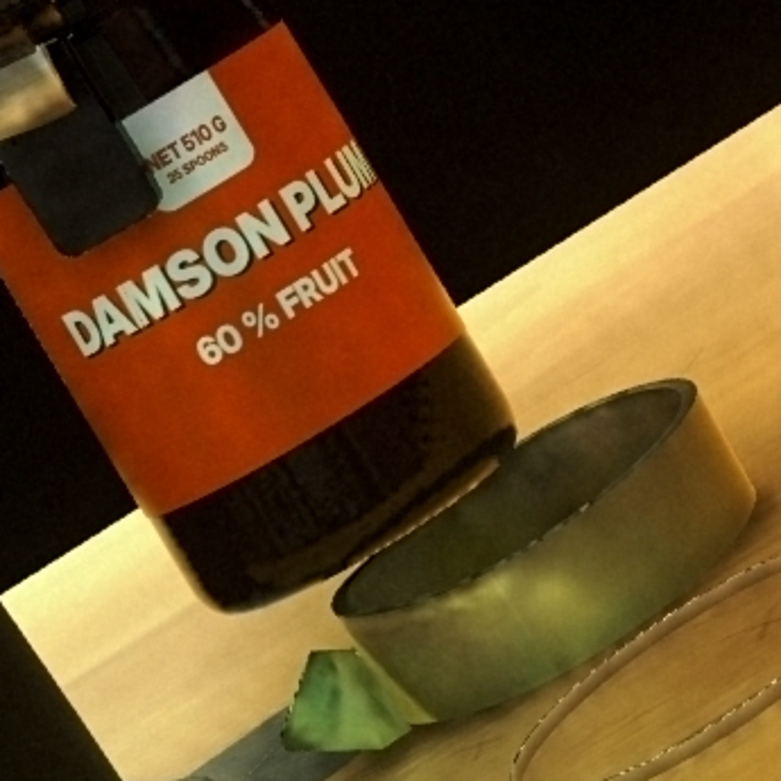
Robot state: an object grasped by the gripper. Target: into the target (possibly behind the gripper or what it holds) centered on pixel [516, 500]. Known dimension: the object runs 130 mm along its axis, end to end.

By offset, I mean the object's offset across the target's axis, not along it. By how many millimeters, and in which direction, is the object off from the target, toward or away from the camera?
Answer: 17.2 mm away from the camera

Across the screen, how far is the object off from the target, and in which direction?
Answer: 26.5 mm to the left

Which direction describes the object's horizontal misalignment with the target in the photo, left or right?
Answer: Left

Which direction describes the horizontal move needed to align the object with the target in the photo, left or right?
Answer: Right

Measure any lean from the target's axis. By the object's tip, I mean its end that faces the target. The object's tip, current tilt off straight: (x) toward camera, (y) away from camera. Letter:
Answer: x

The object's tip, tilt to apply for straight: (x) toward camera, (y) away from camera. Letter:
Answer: y

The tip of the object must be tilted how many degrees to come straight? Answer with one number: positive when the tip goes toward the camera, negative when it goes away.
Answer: -5°

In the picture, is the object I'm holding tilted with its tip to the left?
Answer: Yes
